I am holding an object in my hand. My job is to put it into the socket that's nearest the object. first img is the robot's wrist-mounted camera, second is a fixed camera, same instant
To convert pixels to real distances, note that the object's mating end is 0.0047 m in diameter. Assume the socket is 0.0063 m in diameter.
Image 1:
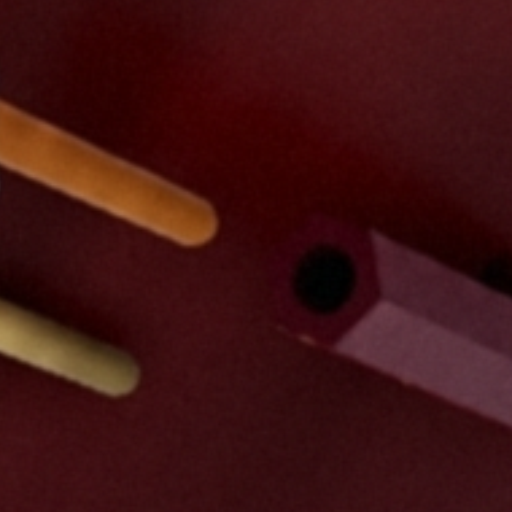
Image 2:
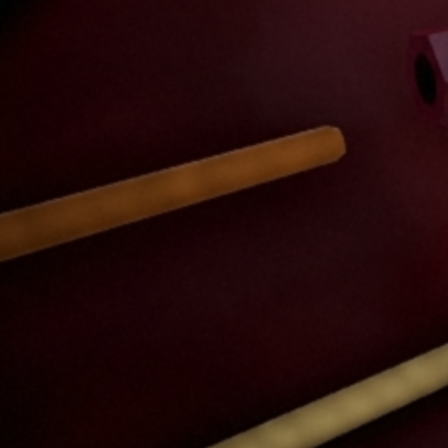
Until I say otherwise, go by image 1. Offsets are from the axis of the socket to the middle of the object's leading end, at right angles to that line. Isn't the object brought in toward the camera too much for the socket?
No

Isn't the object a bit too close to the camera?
No

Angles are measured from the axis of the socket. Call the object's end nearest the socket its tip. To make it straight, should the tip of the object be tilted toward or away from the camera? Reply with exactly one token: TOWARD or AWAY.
AWAY
